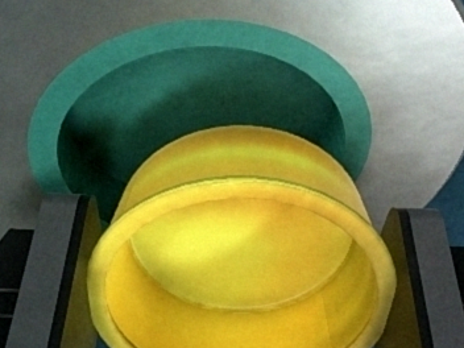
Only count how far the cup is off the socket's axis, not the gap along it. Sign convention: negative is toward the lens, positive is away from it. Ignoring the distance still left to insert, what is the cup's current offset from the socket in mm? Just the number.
11.5

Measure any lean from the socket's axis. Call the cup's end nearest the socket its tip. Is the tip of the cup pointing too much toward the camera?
No

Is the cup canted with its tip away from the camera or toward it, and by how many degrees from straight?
Tip away from the camera, 14°

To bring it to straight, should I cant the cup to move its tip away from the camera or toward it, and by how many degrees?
Tip toward the camera, 14°

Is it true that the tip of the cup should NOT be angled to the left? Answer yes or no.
no

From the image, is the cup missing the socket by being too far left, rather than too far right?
No
